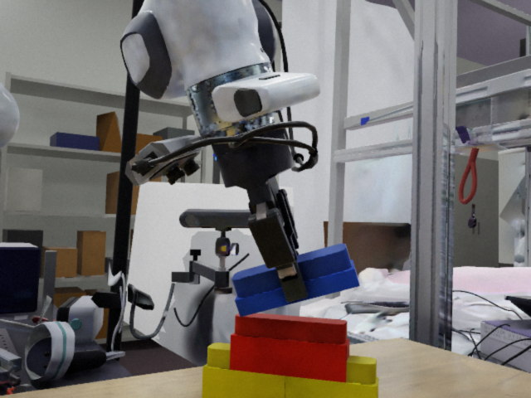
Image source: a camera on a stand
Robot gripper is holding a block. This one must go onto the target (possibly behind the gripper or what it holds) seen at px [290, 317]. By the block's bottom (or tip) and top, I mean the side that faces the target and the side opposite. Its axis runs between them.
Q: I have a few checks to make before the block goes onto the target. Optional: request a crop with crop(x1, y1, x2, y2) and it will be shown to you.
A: crop(140, 138, 400, 398)
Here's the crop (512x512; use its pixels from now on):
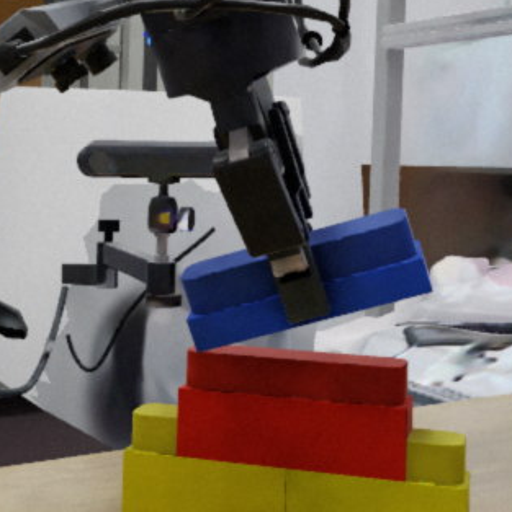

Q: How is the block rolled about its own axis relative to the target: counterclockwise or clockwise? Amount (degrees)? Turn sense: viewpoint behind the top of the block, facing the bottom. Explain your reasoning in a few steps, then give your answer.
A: Across its bottom, its midline runs from (201, 341) to (430, 281)
Matched to the target, that would run from (204, 334) to (430, 287)
So it's rolled about 8° counterclockwise
So: 8° counterclockwise

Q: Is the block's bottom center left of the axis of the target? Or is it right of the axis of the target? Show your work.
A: Bottom at (313, 311), target at (295, 354)
Gap along the axis ≈ 27.7 mm
Pushed straight on, it lands at (312, 364)
Its miss has a component of 17.2 px right
Scale that way ≈ 1.84 px/mm
Offset = 17.2 / 1.84 = 9.3 mm
So: right

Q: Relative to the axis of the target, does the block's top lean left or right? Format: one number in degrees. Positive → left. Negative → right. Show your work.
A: Bottom at (313, 311)
10 mm back along its center line: (308, 294)
If it were straight, that would be at (314, 292)
The difference has a component of 5.9 px left
At about 1.89 px/mm, that's 5.9 / 1.89 = 3.1 mm
Its top leans asin(3.1 / 10) = 18° that way, so its bottom points right
So: 18

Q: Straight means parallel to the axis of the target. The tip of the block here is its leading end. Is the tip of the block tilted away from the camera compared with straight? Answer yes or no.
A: yes

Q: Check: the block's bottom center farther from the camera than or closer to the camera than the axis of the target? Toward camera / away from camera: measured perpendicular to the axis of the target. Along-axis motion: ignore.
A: closer
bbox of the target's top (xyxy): [189, 343, 407, 366]
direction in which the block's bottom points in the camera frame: [0.30, 0.94, 0.14]
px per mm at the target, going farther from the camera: 0.3
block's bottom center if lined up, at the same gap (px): (296, 304)
